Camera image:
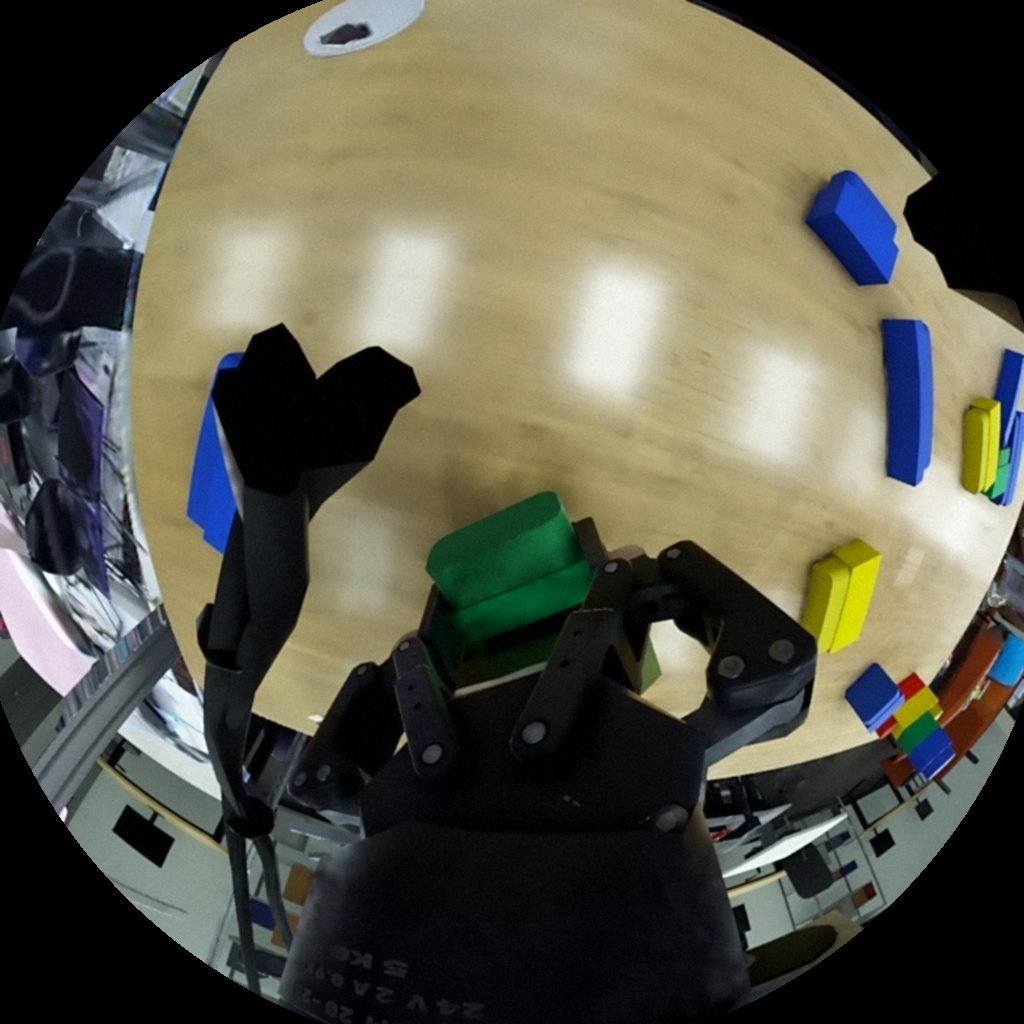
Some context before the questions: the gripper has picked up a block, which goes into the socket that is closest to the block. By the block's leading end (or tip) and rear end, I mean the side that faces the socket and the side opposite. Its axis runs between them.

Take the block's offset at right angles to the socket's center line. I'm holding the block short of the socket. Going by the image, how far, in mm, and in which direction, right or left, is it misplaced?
5.6 mm, right
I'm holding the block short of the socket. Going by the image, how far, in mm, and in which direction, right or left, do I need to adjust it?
5.6 mm, left
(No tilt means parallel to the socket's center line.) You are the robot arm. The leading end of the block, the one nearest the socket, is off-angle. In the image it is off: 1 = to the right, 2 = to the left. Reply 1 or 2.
1
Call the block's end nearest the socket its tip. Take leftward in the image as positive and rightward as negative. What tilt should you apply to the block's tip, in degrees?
2°
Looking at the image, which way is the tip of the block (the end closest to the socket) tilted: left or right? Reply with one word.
right
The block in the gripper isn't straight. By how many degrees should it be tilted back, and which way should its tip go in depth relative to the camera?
4°, tip toward the camera
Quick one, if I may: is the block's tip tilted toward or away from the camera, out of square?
Away
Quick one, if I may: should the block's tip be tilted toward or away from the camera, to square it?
Toward
